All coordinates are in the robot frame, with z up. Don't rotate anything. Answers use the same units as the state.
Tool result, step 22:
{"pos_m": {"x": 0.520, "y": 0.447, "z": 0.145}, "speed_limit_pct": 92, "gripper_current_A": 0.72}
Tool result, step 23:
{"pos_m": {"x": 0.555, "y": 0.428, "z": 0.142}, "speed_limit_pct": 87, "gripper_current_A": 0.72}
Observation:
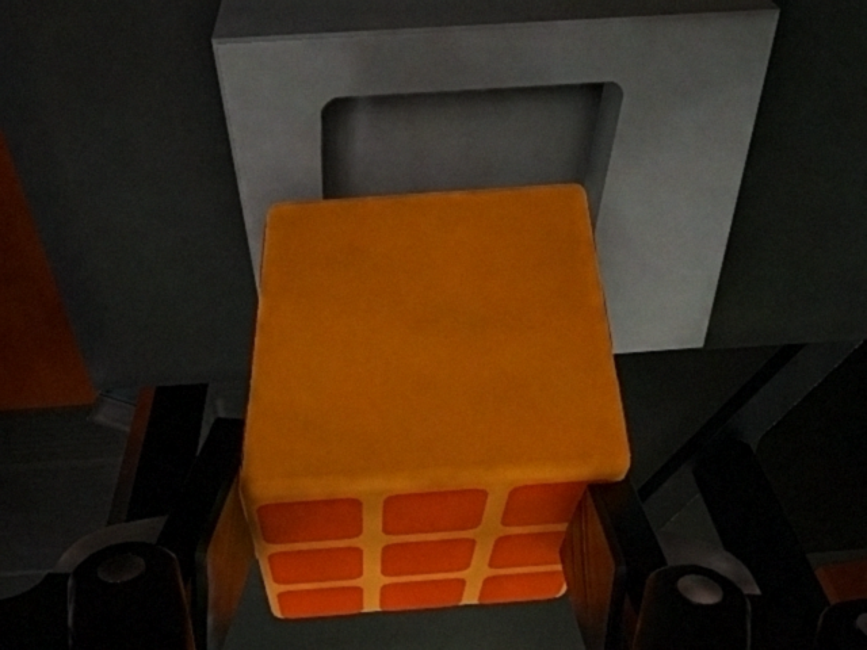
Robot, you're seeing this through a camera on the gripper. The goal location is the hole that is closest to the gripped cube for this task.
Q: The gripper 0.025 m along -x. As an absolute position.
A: {"x": 0.530, "y": 0.428, "z": 0.142}

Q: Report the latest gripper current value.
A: 0.72 A
